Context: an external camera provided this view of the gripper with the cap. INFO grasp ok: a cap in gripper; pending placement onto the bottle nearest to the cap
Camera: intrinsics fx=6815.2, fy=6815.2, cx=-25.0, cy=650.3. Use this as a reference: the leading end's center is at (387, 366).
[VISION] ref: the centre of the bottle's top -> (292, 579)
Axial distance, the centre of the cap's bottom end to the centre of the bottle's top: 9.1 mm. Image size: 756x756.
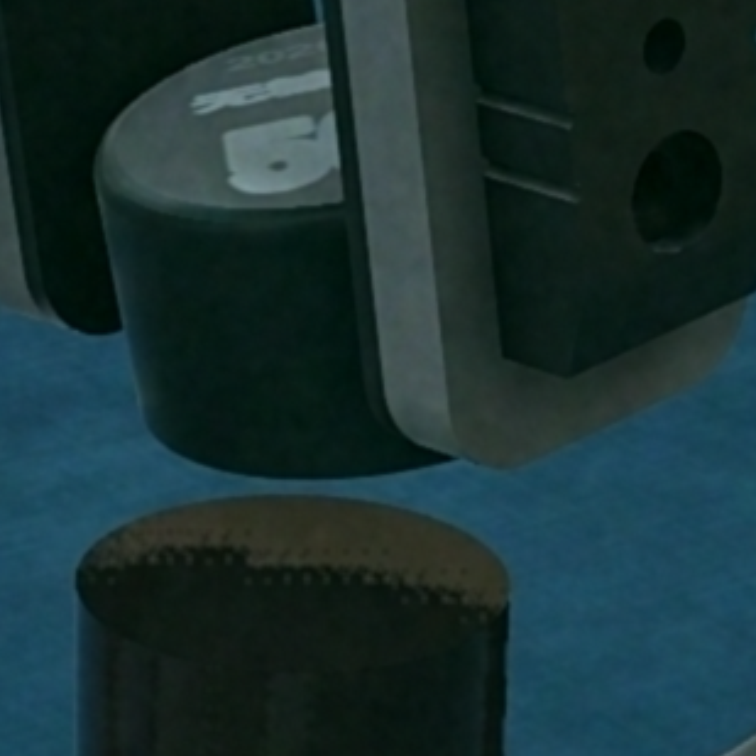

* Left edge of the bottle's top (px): (72, 576)
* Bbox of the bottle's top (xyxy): [75, 491, 510, 672]
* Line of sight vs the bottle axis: 65 deg
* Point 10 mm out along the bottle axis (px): (294, 412)
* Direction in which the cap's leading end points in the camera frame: [0.19, 0.88, 0.44]
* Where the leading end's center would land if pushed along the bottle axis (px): (384, 515)
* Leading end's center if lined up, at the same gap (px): (294, 427)
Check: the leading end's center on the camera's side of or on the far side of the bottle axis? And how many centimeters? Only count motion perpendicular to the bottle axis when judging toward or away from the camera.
0.88 cm to the far side
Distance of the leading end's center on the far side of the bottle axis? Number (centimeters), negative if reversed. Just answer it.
+0.88
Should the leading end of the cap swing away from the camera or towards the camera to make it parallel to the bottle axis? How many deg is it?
2 deg towards
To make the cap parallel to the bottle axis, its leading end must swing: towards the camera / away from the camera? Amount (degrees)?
2 deg towards
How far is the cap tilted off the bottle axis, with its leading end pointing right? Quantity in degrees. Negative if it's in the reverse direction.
+10
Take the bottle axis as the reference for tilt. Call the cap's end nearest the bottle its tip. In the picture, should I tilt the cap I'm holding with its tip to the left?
Yes
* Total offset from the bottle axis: 1.01 cm
